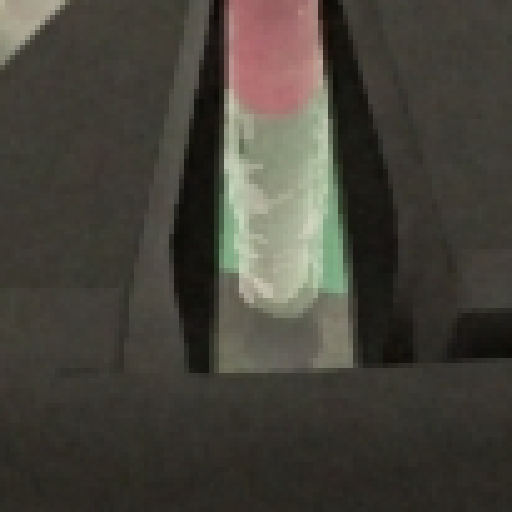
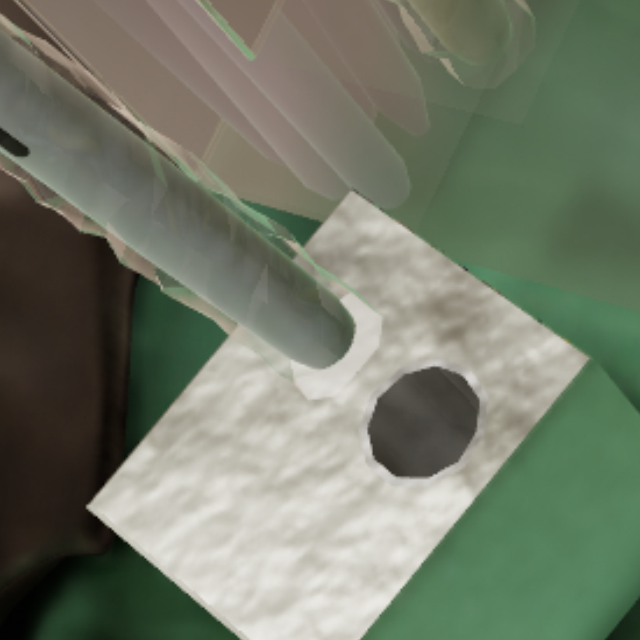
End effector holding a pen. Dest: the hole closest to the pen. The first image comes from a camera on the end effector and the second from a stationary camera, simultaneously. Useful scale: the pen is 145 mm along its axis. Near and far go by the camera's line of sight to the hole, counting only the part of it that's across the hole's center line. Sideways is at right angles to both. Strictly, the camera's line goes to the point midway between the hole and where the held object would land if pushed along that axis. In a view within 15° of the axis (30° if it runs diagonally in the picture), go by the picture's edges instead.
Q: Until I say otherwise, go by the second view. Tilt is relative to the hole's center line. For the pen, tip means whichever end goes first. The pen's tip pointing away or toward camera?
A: toward
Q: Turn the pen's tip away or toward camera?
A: away
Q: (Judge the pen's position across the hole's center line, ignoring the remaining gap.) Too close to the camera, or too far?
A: Too far.
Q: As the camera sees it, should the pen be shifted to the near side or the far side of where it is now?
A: the near side
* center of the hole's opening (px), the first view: (282, 338)
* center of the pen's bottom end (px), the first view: (280, 281)
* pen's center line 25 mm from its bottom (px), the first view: (279, 231)
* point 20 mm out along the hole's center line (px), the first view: (281, 282)
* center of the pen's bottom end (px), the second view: (335, 345)
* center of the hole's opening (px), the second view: (423, 422)
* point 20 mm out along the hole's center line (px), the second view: (366, 364)
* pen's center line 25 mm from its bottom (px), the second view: (214, 253)
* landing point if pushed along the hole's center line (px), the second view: (406, 416)
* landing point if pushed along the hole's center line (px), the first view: (281, 349)
